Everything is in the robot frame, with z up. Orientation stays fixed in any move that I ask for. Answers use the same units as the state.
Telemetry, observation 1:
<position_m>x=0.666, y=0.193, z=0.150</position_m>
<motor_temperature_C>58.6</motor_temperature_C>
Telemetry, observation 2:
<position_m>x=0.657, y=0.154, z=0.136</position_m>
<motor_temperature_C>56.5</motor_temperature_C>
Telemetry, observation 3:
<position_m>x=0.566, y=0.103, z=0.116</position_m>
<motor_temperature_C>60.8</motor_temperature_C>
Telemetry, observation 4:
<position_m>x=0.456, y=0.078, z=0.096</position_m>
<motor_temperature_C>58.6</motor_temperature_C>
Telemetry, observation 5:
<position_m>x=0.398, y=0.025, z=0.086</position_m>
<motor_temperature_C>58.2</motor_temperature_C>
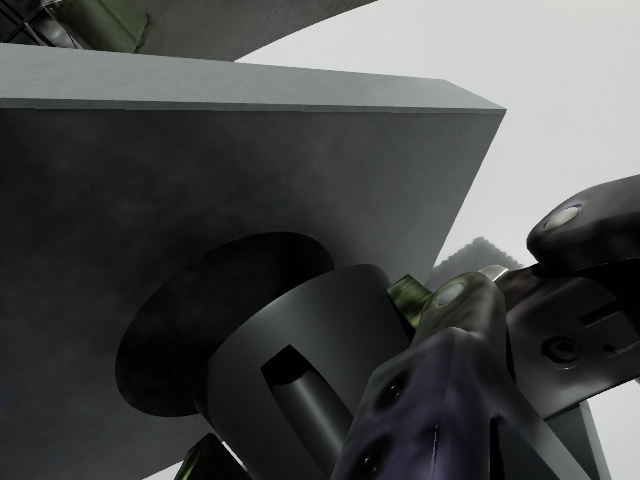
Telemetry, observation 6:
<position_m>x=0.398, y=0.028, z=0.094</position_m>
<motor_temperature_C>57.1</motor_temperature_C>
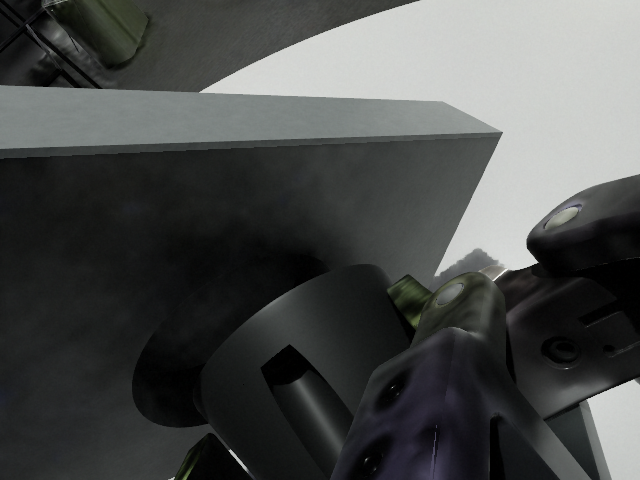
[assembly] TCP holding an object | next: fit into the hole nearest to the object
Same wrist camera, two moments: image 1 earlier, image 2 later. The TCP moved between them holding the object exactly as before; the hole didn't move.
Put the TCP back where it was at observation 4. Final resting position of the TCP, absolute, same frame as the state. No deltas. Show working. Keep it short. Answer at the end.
Now at x=0.398, y=0.028, z=0.094
Move by x=0.058, y=0.050, z=0.002
x: 0.398 + 0.058 = 0.456
y: 0.028 + 0.050 = 0.078
z: 0.094 + 0.002 = 0.096
Final answer: x=0.456, y=0.078, z=0.096
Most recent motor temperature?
57.1 C
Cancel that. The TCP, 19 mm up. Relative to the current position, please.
x=0.000, y=0.000, z=0.019
